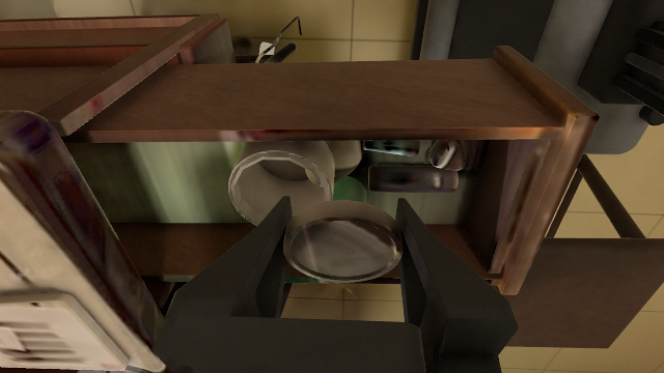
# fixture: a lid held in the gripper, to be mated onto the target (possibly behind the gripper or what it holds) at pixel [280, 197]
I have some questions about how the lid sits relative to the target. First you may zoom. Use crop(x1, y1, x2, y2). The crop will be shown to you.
crop(200, 30, 520, 350)
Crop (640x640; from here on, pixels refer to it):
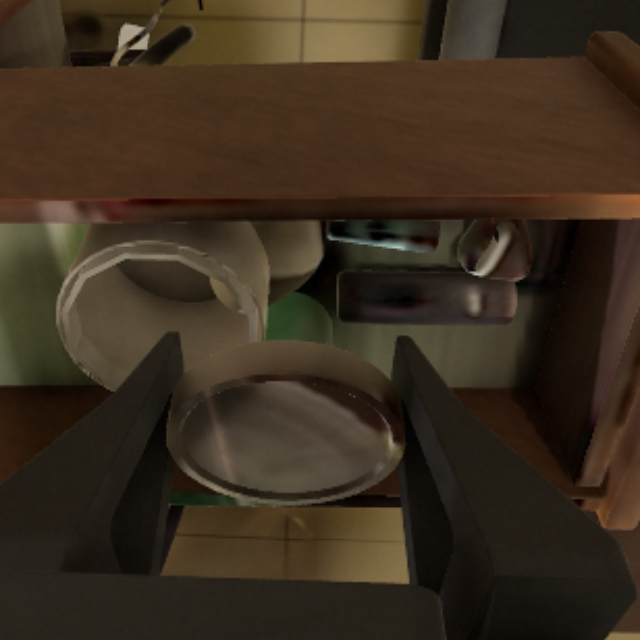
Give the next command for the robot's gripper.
Tilt the lid's back end 10 degrees towards the camera, pivoting on its leading end. Move the lid 32 mm left and 8 mm towards the camera. Then slide it straight on.
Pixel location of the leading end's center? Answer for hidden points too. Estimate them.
[285, 414]
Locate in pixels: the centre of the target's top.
[159, 335]
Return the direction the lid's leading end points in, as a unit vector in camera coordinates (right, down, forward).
[0.04, -0.73, 0.68]
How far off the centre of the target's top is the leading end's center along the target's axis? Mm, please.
14 mm
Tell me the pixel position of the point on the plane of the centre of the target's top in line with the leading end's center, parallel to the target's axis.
[286, 374]
